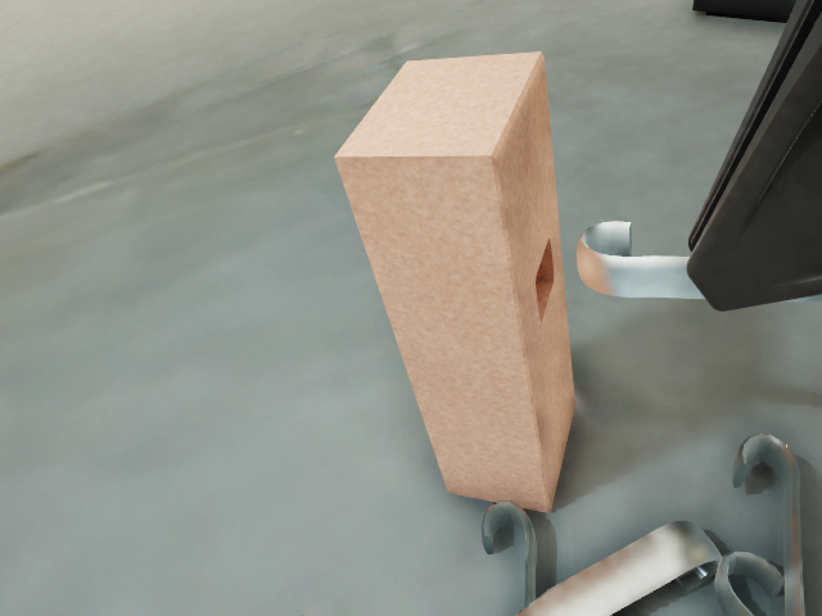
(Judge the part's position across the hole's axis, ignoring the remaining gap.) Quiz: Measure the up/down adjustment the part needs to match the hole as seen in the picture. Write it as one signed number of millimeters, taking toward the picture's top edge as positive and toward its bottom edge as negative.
-5.2 mm
